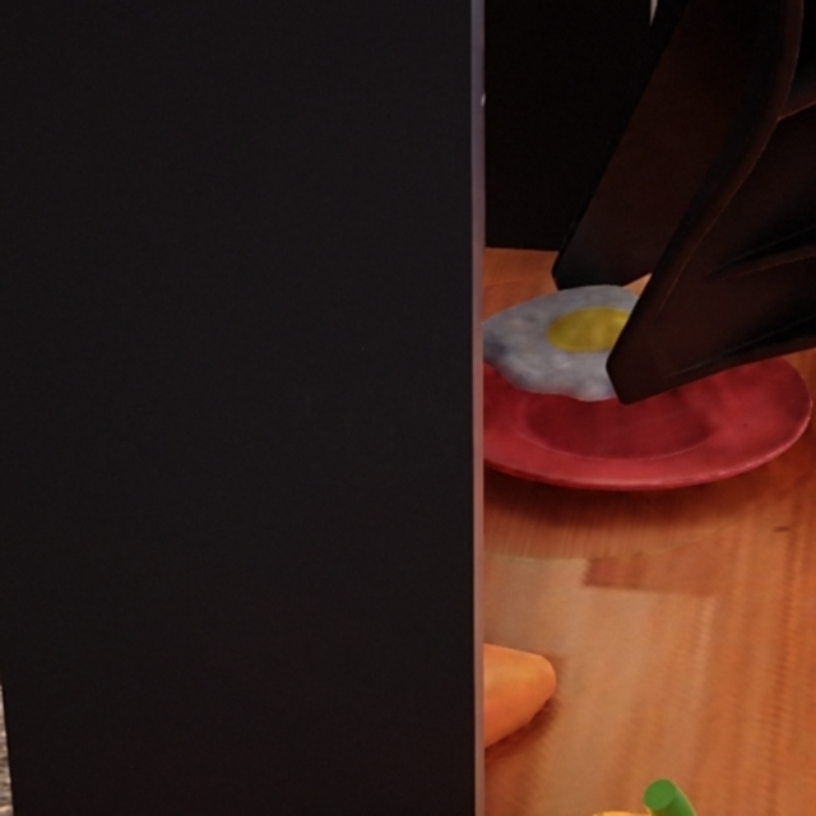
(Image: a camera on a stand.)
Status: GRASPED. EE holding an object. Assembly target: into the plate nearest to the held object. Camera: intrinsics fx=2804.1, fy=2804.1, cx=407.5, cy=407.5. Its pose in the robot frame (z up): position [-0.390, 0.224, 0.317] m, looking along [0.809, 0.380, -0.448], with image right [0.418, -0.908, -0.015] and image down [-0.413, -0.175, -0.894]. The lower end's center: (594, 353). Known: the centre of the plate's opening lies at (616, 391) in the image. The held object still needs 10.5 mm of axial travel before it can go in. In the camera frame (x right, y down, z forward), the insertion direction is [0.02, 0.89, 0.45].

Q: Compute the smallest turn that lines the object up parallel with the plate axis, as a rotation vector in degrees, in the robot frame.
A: [4, 2, 0]

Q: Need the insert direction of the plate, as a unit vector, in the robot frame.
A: [0.00, 0.00, -1.00]

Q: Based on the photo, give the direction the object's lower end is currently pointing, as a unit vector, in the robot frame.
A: [0.04, -0.07, -1.00]

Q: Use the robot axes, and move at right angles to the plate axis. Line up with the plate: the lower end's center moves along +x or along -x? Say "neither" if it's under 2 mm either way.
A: +x
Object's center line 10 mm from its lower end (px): (591, 316)
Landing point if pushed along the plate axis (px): (593, 392)
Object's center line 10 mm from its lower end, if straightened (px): (595, 316)
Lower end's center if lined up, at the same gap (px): (616, 352)
